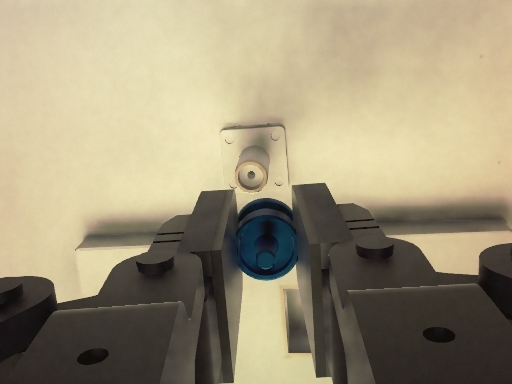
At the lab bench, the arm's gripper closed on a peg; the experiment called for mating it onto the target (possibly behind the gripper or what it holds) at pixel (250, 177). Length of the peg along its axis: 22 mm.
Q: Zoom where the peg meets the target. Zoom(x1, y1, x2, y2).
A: zoom(170, 90, 380, 300)
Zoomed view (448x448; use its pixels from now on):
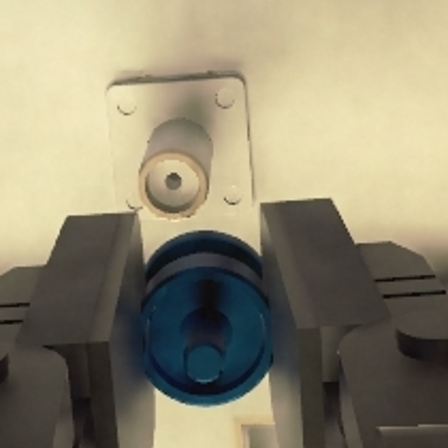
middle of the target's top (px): (171, 187)
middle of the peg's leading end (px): (206, 293)
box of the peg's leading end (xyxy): [138, 229, 274, 357]
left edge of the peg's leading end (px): (139, 279)
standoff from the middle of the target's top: 13.0 mm
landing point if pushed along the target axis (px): (213, 251)
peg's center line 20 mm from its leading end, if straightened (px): (192, 377)

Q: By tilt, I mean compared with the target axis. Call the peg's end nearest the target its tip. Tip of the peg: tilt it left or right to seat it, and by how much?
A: Right by 2°

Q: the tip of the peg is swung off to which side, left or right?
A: left

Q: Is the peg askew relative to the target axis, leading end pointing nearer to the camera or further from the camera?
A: further

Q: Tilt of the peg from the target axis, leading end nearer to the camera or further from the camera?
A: further

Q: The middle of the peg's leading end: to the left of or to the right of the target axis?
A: right

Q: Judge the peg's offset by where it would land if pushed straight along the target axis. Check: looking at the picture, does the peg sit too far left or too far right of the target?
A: Too far right

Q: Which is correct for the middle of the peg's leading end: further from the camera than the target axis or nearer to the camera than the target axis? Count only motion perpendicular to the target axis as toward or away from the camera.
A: further

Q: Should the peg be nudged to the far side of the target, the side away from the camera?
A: No
